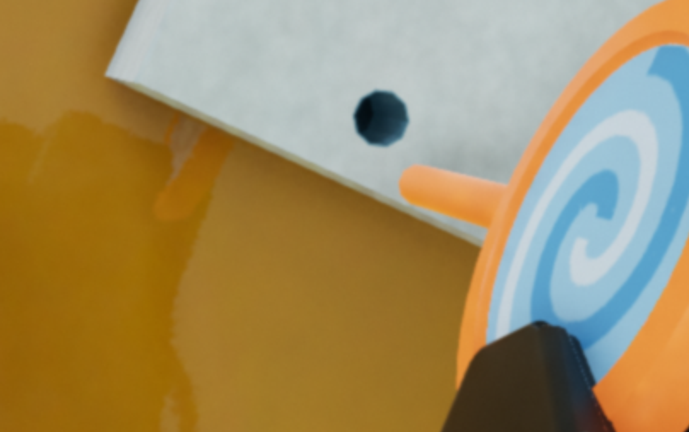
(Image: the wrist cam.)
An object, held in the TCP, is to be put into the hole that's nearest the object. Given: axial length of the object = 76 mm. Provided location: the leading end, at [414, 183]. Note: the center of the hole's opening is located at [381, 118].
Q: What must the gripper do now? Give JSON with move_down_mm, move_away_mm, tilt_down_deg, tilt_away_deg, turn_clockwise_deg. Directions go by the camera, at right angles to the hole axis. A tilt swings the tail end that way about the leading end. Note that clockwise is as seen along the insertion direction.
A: {"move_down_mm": -6.4, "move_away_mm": -2.8, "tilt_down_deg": 1, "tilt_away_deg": 0, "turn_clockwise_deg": 0}
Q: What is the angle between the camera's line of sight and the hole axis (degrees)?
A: 16.6 deg
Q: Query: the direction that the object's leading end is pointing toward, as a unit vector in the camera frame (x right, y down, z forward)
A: [-0.25, -0.05, 0.97]
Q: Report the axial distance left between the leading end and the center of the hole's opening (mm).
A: 9.8 mm
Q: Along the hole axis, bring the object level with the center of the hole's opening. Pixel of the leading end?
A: [390, 176]
